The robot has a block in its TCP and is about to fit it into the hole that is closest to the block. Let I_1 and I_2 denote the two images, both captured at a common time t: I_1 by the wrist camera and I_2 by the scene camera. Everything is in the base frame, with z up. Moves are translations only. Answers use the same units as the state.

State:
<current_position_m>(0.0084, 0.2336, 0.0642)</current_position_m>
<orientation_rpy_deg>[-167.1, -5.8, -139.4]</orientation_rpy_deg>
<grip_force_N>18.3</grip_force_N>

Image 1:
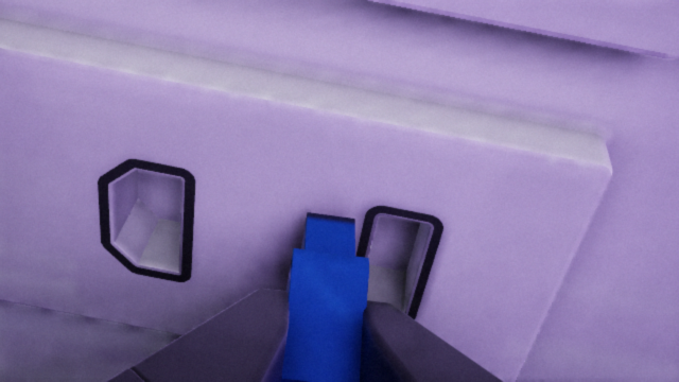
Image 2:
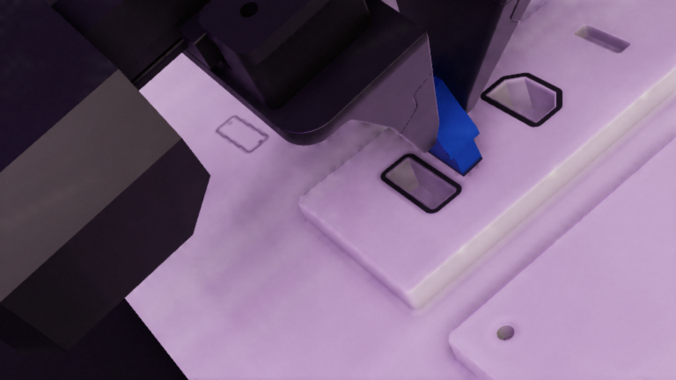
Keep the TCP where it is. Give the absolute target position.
(0.0084, 0.2336, 0.0642)
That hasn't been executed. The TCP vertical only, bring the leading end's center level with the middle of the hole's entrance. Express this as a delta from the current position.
(0.0000, 0.0000, -0.0029)
